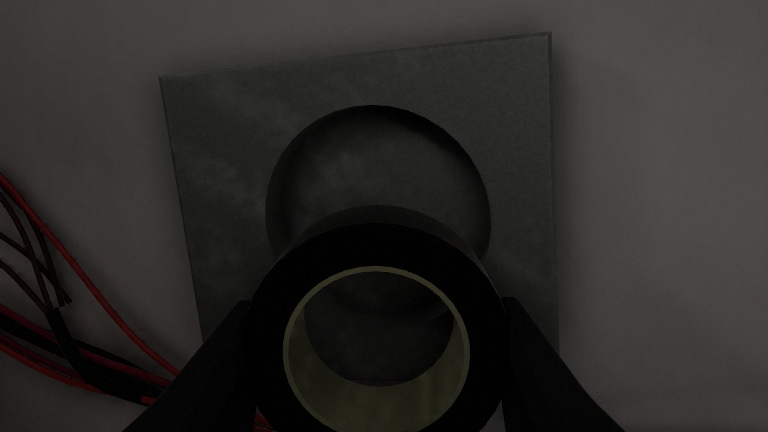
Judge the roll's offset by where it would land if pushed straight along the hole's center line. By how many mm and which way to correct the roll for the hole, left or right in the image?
4.3 mm left
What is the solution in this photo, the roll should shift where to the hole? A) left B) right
A
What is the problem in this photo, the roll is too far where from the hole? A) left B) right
B
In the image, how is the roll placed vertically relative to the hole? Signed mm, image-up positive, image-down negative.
-21.1 mm
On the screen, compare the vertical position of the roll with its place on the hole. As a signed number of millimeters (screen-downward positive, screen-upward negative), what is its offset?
+21.1 mm
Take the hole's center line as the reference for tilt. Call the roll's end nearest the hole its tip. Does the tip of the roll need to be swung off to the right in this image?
Yes.
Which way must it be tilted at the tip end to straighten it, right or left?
right
